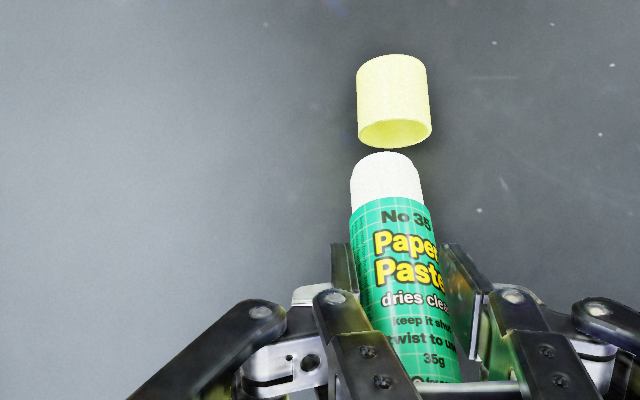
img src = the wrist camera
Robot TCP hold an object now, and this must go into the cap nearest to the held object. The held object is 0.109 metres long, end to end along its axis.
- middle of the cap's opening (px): (394, 134)
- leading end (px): (383, 172)
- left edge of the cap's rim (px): (361, 136)
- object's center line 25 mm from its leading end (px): (389, 222)
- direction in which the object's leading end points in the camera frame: [-0.01, -0.78, 0.62]
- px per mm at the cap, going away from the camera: 1.0
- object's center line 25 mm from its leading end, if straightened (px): (386, 232)
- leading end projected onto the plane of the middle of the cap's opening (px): (380, 130)
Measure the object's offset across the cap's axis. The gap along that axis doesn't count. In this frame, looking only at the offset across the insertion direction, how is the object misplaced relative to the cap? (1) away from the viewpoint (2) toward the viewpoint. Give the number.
2
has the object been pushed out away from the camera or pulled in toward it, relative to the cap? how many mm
pulled in toward the camera, 4 mm
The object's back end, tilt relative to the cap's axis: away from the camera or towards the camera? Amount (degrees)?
21° towards
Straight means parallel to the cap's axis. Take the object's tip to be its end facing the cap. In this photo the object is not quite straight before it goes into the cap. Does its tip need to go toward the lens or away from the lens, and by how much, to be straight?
Toward the lens, 21°
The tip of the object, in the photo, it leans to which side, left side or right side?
left
